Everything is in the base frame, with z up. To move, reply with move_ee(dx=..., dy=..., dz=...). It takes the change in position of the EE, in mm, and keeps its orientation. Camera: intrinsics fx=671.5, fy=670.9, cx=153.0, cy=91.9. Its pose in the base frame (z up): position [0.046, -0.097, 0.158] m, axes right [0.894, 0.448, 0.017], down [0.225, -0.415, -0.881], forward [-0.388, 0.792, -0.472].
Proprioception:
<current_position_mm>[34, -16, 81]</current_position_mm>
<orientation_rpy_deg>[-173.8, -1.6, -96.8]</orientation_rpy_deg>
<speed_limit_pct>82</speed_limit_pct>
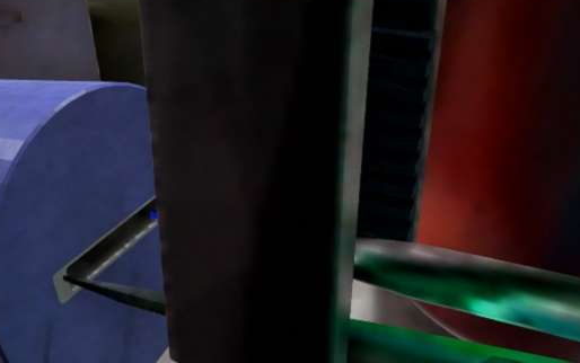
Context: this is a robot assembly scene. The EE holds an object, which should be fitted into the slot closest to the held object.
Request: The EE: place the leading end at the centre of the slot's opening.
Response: move_ee(dx=0, dy=4, dz=-2)

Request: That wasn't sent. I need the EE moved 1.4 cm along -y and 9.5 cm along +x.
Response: move_ee(dx=95, dy=-14, dz=0)
